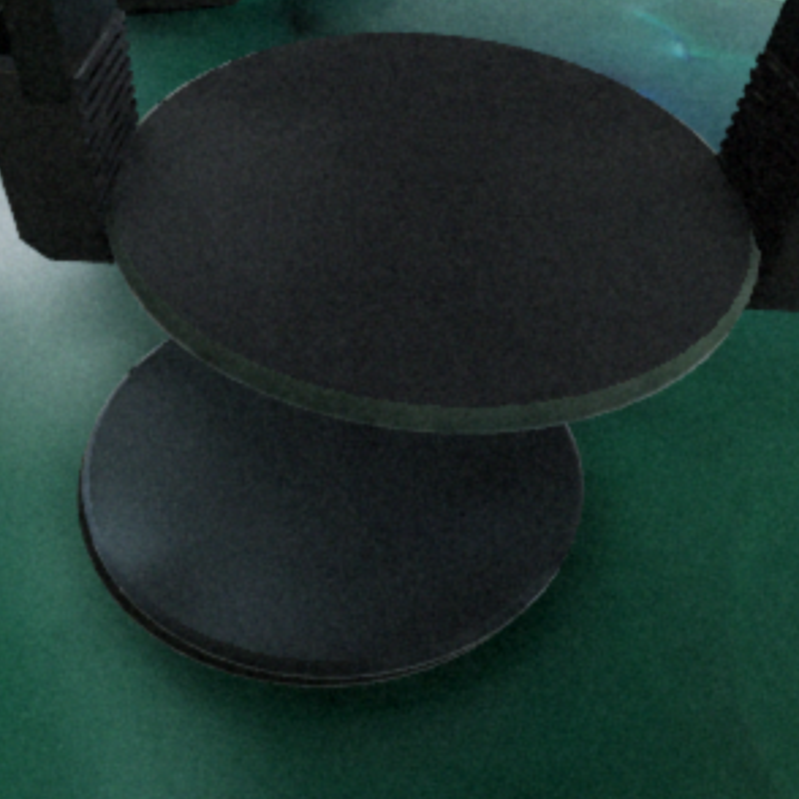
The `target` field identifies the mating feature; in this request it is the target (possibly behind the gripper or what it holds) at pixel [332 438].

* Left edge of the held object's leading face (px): x=118, y=173
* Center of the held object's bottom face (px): x=425, y=194
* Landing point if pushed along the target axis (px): x=401, y=417
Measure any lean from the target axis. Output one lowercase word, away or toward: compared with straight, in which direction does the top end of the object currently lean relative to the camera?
toward
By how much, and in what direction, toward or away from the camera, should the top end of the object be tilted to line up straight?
5° away from the camera
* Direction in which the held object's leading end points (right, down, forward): [-0.02, 0.62, 0.78]
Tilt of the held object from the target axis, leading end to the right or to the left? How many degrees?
Left, 1 degree
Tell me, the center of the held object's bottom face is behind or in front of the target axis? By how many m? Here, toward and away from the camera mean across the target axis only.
Behind, 0.0046 m
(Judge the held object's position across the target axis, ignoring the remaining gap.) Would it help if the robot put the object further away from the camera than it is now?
No
